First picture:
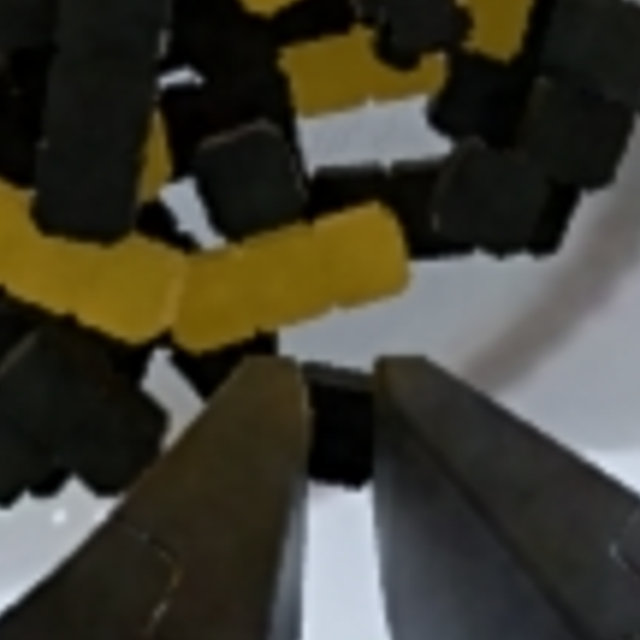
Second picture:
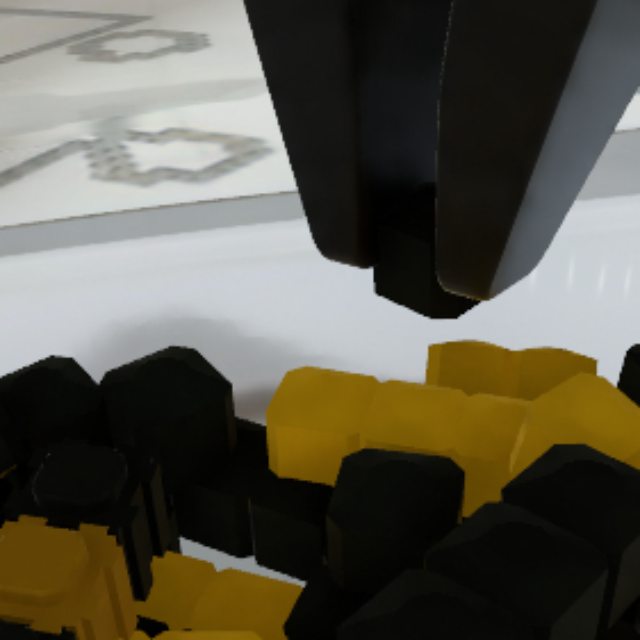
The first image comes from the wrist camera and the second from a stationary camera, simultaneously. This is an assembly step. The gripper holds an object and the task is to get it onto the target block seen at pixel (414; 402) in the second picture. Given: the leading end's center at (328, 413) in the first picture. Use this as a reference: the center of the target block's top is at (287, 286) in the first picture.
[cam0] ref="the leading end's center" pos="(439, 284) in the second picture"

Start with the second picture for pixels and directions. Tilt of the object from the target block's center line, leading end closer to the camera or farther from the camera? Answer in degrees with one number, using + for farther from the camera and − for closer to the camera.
0
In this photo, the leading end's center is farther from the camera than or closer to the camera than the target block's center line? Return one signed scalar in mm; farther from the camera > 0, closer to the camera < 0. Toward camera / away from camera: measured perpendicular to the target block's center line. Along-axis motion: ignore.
10.7
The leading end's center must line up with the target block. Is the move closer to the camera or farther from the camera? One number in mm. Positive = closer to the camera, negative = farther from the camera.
10.7
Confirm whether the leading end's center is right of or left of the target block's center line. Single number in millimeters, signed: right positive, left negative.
1.5
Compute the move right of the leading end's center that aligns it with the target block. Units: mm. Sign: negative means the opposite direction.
-1.5
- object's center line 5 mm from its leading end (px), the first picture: (334, 431)
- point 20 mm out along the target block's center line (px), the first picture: (290, 349)
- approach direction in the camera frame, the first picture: [0.06, -0.16, 0.99]
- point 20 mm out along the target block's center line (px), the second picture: (422, 149)
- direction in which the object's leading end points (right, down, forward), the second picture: [-0.04, 0.79, 0.61]
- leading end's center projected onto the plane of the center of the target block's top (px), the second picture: (437, 321)
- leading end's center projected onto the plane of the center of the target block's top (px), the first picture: (327, 400)
